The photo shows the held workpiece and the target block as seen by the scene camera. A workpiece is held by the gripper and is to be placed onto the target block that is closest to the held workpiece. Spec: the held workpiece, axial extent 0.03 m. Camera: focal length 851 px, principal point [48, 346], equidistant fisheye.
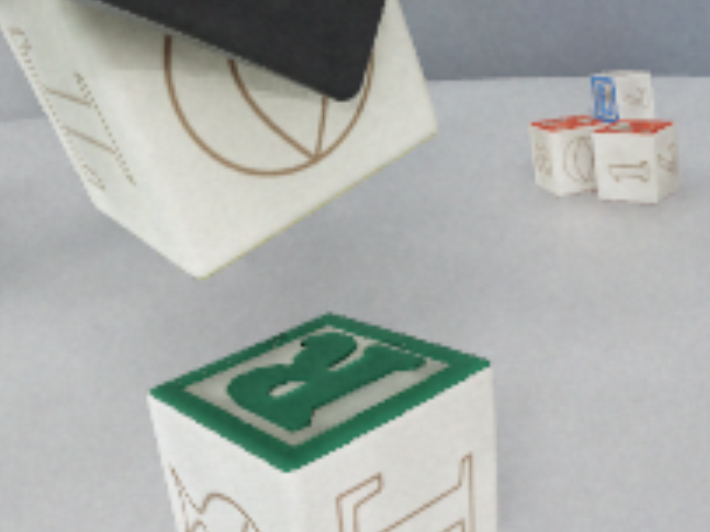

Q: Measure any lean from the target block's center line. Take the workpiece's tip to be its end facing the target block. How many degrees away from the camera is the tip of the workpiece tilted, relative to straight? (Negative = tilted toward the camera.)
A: 13°
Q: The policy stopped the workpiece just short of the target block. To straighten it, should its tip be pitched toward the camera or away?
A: Its tip should be pitched toward the camera.
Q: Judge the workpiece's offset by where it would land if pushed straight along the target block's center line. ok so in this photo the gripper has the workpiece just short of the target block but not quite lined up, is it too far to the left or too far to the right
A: too far to the left
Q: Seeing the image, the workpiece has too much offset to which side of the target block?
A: The left
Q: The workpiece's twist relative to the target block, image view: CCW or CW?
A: CW
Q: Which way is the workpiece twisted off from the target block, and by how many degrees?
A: Clockwise, 9°
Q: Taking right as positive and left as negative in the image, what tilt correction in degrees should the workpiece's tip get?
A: -10°
